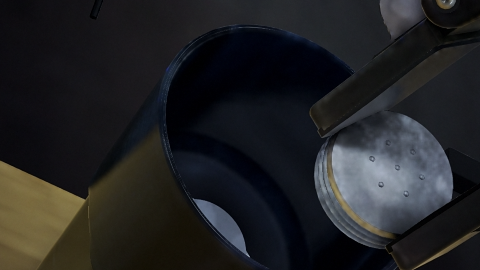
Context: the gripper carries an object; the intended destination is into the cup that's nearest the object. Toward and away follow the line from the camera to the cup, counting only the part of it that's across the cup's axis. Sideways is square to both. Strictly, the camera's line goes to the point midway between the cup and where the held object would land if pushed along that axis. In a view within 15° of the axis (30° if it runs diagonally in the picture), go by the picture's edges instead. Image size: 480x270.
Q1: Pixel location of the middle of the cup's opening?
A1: [296, 150]
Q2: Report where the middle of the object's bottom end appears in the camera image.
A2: [376, 185]
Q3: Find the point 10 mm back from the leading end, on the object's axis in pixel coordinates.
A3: [395, 168]
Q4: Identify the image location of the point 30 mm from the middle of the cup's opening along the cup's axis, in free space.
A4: [362, 89]
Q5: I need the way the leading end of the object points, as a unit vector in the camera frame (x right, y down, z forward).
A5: [-0.37, 0.42, 0.83]
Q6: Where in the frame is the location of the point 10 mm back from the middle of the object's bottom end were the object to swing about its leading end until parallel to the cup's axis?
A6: [402, 163]
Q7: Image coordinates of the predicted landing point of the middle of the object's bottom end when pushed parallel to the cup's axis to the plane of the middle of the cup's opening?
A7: [304, 245]
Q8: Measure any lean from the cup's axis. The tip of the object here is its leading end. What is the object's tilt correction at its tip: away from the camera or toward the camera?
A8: The tip needs 13° toward the camera.
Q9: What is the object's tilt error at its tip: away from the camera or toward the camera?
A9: The tip is off by 13° away from the camera.
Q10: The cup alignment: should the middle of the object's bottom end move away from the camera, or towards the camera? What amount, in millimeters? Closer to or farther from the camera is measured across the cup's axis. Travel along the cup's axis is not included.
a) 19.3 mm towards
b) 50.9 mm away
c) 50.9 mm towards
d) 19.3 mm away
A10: d
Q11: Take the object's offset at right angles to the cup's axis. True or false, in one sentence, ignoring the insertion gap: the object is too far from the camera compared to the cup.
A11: False, it is not too far from the camera.
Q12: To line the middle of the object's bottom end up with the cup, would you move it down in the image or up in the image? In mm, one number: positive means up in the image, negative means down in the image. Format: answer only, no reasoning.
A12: 18.8
